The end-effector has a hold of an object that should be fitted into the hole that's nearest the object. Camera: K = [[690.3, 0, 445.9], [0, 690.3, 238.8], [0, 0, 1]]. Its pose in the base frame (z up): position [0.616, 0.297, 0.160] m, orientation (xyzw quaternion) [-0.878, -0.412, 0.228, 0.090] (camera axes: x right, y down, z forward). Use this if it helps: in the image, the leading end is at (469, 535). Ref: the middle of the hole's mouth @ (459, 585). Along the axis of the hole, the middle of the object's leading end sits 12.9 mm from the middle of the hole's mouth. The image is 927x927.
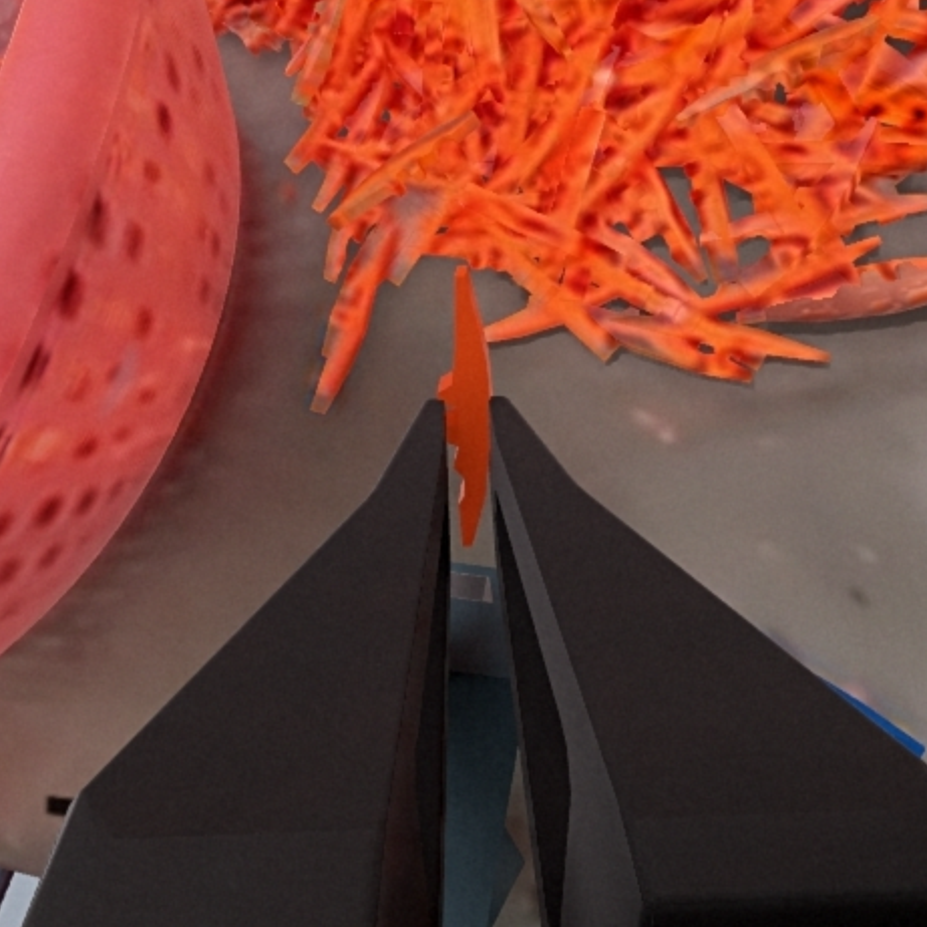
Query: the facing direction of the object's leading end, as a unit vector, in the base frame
[0.54, -0.62, -0.57]
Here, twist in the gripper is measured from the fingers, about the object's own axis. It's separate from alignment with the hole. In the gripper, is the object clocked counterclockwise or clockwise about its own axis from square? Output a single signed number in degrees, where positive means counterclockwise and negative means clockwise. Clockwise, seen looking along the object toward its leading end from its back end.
-6
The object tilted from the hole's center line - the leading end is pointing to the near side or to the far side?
Far side
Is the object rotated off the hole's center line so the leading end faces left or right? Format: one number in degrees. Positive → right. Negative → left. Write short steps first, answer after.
Leading end at (469, 535)
30 mm back along its center line: (467, 377)
If it were straight, that would be at (497, 366)
The difference has a component of 26.9 px left
At about 6.05 px/mm, that's 26.9 / 6.05 = 4.4 mm
Its back end leans asin(4.4 / 30) = 8° that way, so its leading end points right
Answer: 8
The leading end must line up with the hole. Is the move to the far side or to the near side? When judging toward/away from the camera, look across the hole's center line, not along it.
Far side
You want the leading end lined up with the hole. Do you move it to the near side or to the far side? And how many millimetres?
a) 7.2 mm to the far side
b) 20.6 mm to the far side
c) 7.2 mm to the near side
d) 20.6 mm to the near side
a
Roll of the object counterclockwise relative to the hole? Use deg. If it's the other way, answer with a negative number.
-7
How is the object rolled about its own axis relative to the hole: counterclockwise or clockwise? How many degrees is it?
Clockwise, 7°
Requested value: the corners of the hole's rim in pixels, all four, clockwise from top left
(430, 569), (486, 577), (490, 601), (430, 593)
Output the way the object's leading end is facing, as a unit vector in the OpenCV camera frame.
[0.02, 0.96, 0.27]
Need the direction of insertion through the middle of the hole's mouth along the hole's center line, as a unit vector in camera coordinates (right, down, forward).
[-0.16, 0.99, 0.05]
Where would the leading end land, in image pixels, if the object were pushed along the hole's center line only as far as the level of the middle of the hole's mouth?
(457, 607)
